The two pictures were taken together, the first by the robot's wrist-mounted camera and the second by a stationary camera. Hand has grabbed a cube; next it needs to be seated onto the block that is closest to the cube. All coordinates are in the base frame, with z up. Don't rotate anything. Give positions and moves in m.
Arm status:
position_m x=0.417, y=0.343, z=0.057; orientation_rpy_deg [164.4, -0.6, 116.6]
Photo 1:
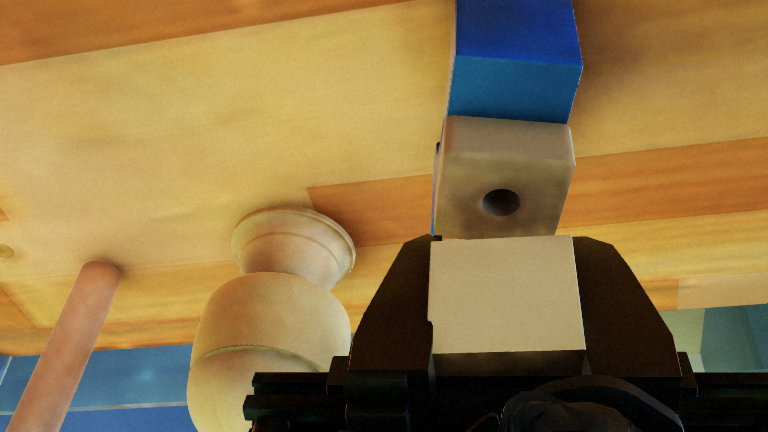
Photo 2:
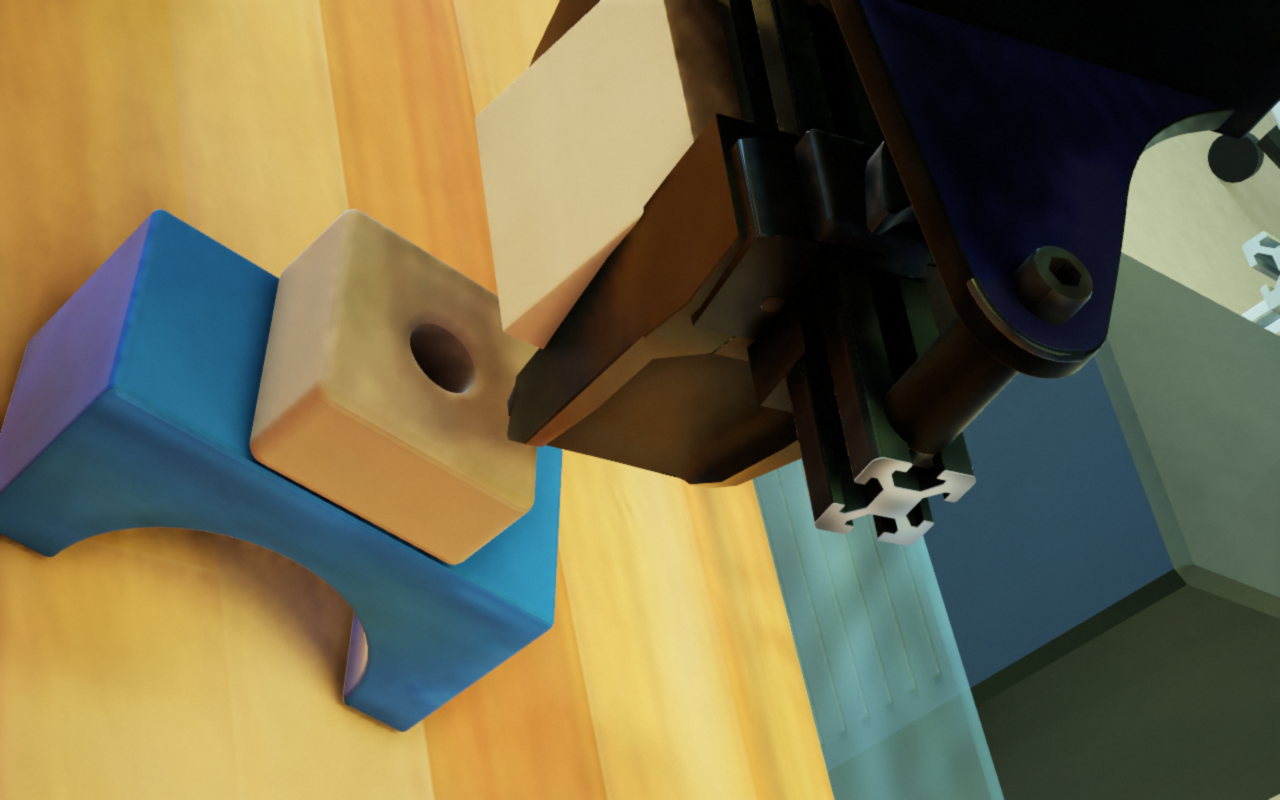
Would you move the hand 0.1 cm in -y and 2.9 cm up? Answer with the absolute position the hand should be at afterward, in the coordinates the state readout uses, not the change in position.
x=0.417, y=0.342, z=0.086
